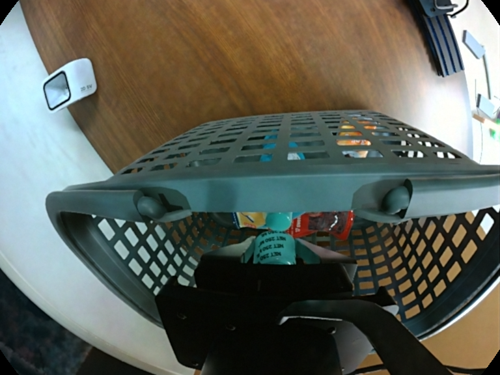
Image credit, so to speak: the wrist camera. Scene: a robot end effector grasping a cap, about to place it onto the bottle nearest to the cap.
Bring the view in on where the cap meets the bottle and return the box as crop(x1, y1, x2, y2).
crop(230, 180, 330, 280)
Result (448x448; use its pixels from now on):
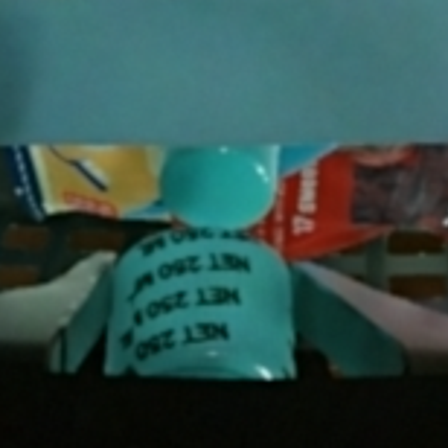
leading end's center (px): x=201, y=283
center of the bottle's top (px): x=215, y=193
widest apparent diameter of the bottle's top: 117 px
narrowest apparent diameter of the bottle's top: 83 px
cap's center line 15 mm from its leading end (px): x=200, y=347
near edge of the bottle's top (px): x=220, y=149
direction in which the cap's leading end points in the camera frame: [0.09, -0.56, 0.82]
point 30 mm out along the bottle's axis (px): x=201, y=307
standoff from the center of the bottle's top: 24.1 mm
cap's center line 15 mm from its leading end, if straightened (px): x=192, y=347
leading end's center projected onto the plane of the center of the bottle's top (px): x=212, y=193

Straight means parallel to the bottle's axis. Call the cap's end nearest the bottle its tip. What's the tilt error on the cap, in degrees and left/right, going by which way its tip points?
5° left

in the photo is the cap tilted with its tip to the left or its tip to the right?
left

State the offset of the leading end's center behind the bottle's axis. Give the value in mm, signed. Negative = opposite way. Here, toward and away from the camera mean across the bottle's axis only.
0.2

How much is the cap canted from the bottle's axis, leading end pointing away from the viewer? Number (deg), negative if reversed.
1
